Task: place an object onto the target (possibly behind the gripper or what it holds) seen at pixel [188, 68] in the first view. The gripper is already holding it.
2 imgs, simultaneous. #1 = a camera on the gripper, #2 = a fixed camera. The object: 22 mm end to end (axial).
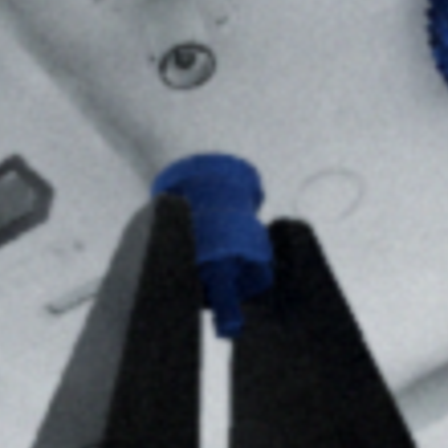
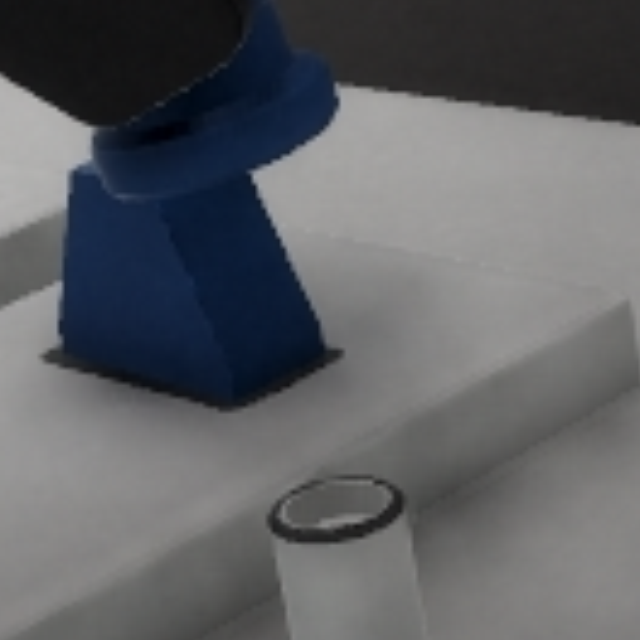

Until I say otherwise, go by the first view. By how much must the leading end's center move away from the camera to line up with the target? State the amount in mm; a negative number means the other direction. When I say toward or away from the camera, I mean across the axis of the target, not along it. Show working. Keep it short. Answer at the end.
The first view: leading end at (205, 186), target at (188, 68)
The second view: leading end at (224, 150), target at (335, 504)
Let g be the gap along the axis, d the offset away from the first view's camera, and s the offset to the right in the first view
s ≈ -2.8 mm
In the first view it looks 15.4 mm out along the axis: 0.61 g + 0.79 d + 0.01 s = 15.4
In the second view it looks 21.5 mm out along the axis: 0.91 g - 0.17 d - 0.39 s = 21.5
Solving: g = 22.8 mm, d = 1.9 mm
Answer: -1.9
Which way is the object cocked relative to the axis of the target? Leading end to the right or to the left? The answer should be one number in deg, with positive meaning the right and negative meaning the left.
+6
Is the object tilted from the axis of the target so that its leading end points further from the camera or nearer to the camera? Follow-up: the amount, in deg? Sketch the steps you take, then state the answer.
If it were straight, the object would be seen about 44° from end-on
It's seen about 52° from end-on
Its rear end leans 52 - 44 = 8° further from the camera, so its leading end points nearer to the camera
Answer: nearer, 8°
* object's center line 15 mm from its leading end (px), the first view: (221, 281)
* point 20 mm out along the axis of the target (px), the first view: (217, 156)
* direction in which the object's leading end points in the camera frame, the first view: [-0.17, -0.64, 0.75]
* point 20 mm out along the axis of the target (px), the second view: (280, 196)
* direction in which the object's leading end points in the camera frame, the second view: [0.35, 0.90, 0.26]
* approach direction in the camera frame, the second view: [0.19, 0.93, 0.32]
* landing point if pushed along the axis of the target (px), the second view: (288, 499)
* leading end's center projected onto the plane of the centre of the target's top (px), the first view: (172, 83)
